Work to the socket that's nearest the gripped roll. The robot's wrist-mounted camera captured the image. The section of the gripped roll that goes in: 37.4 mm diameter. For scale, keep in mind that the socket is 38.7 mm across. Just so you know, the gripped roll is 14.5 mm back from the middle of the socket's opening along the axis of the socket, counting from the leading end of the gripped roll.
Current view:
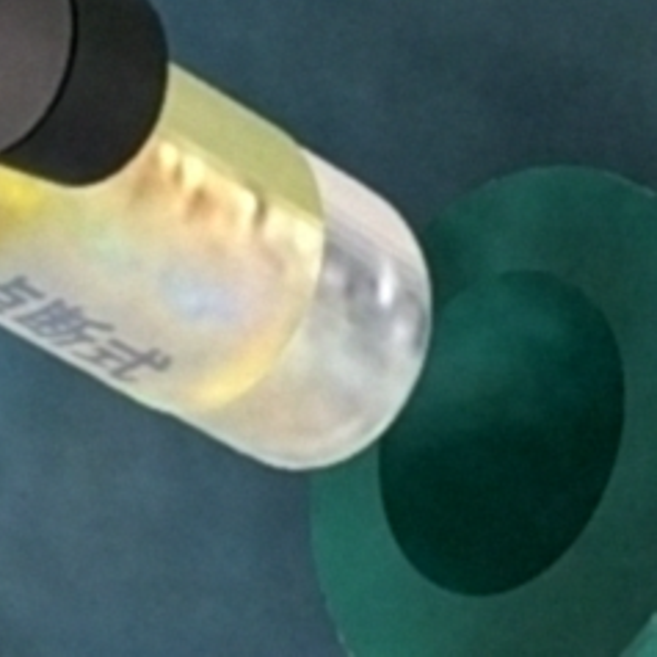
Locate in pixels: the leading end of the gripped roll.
[320, 326]
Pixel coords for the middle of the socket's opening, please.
[492, 423]
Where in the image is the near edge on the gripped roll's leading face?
[423, 385]
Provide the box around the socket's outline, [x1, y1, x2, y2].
[379, 269, 624, 596]
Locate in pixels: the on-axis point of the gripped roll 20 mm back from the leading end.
[201, 259]
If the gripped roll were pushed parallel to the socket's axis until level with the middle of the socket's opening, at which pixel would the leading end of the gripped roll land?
[418, 382]
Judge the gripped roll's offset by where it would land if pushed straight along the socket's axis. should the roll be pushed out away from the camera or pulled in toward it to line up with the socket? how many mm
pulled in toward the camera, 15.1 mm
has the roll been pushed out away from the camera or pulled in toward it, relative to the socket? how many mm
pushed out away from the camera, 15.1 mm
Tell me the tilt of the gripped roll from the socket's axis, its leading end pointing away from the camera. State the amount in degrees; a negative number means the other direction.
12
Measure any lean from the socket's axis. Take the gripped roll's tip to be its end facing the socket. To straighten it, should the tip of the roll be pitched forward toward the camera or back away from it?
The tip should be pitched forward toward the camera.
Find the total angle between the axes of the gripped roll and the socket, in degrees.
12
